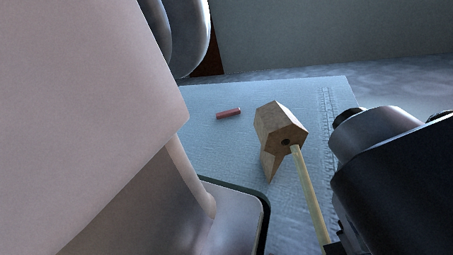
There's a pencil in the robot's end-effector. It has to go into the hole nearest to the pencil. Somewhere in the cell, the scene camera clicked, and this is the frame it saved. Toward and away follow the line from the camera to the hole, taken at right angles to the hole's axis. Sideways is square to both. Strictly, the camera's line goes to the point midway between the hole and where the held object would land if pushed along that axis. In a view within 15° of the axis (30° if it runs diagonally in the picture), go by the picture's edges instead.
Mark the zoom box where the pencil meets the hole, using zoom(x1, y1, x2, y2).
zoom(240, 100, 340, 200)
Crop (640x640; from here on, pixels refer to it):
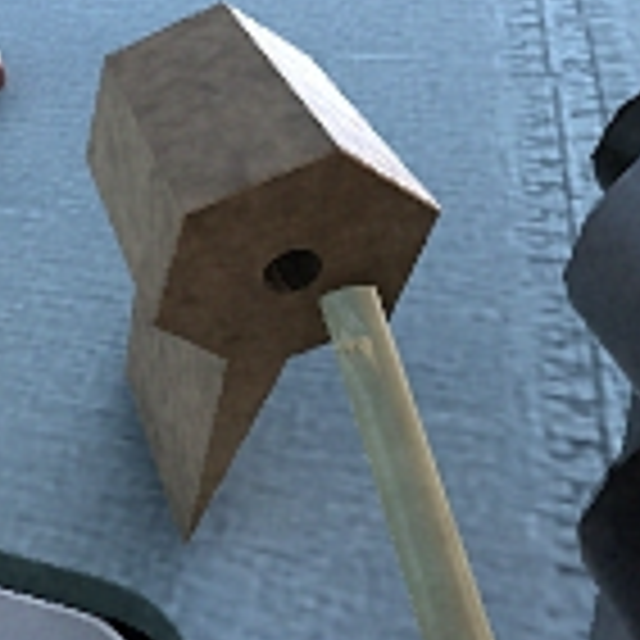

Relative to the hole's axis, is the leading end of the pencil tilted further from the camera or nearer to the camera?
Nearer

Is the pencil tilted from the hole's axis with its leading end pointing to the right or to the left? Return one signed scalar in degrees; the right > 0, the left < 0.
14

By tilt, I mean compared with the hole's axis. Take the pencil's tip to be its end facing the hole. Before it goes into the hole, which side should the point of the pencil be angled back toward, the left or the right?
It should be angled back toward the left.

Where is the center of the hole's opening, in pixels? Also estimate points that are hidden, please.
(292, 271)

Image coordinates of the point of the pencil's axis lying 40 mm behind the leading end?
(448, 610)

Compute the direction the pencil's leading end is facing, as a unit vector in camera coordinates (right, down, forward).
[-0.08, -0.88, 0.46]

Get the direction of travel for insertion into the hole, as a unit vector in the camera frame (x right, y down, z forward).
[-0.07, -0.59, 0.81]

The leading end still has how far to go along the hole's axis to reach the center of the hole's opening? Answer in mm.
8.1 mm
